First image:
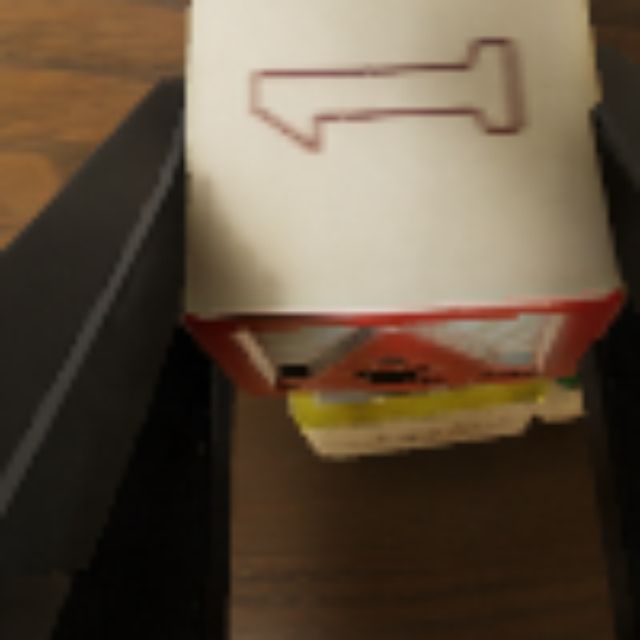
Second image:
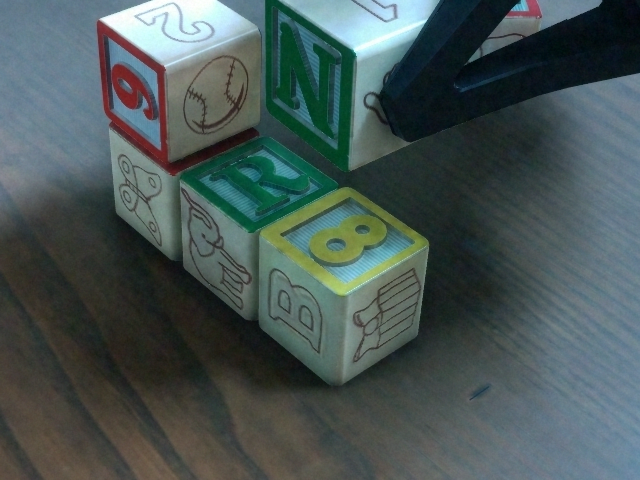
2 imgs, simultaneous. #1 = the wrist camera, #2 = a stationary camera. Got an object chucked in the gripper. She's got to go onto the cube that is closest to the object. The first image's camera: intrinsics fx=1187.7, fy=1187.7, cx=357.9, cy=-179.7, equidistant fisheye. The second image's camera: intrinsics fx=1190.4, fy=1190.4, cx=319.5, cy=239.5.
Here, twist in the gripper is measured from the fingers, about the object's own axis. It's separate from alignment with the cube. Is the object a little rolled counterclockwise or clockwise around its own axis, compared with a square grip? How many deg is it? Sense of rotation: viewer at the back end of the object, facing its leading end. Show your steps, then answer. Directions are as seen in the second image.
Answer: Across its leading end, its midline runs from (305, 143) to (410, 98)
Square in the fingers, that would run from (305, 143) to (409, 98)
So it's rolled about 1° clockwise
Answer: clockwise, 1°
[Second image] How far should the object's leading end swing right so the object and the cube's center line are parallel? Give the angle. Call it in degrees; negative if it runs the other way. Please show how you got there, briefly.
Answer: Leading end at (359, 120)
20 mm back along its center line: (363, 41)
If it were straight, that would be at (365, 40)
The difference has a component of 1.4 px left
At about 4.78 px/mm, that's 1.4 / 4.78 = 0.3 mm
Its back end leans asin(0.3 / 20) = 1° that way, so its leading end points right
Answer: -1
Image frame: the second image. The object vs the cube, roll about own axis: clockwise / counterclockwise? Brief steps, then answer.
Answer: Across its leading end, its midline runs from (305, 143) to (410, 98)
Matched to the cube, that would run from (308, 145) to (406, 96)
So it's rolled about 4° clockwise
Answer: clockwise
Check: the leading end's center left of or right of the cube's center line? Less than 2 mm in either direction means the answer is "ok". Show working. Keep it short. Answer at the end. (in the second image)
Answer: Leading end at (359, 120), cube at (344, 237)
Gap along the axis ≈ 32.8 mm
Pushed straight on, it lands at (350, 235)
Its miss has a component of 6.0 px right
Scale that way ≈ 4.22 px/mm
Offset = 6.0 / 4.22 = 1.4 mm
Answer: ok
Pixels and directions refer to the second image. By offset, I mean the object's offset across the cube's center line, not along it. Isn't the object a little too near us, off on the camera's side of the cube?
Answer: No
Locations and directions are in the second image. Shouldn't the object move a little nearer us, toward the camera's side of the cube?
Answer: Yes
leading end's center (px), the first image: (400, 233)
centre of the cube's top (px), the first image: (407, 297)
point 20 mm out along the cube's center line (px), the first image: (404, 253)
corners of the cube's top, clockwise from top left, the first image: (268, 193), (513, 162), (555, 401), (291, 436)
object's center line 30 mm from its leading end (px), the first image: (393, 105)
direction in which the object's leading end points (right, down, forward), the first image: [0.05, 0.61, 0.79]
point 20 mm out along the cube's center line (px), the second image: (349, 169)
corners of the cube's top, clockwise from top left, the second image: (254, 231), (347, 183), (435, 242), (341, 298)
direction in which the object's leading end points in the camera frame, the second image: [-0.03, 0.76, 0.64]
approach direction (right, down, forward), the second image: [-0.04, 0.77, 0.64]
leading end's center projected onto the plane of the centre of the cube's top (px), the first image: (406, 310)
